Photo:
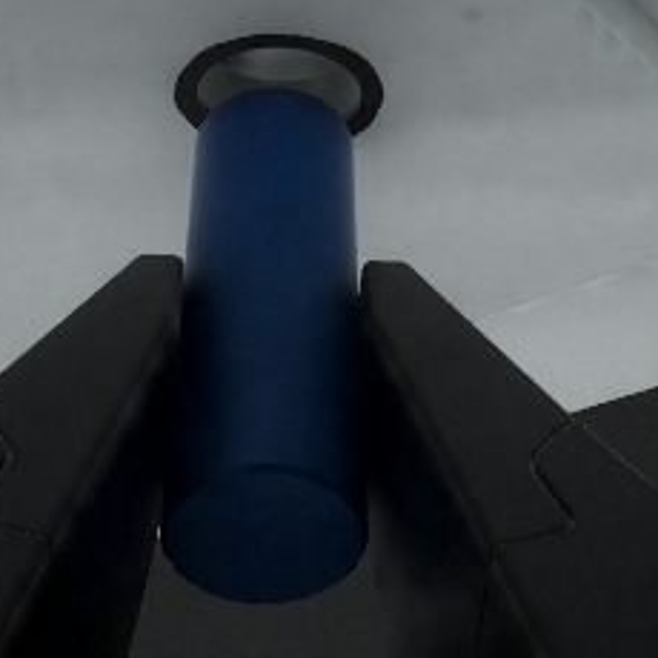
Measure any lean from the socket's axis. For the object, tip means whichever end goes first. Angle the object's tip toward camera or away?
toward
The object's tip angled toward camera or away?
away
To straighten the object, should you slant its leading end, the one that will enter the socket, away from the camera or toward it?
toward
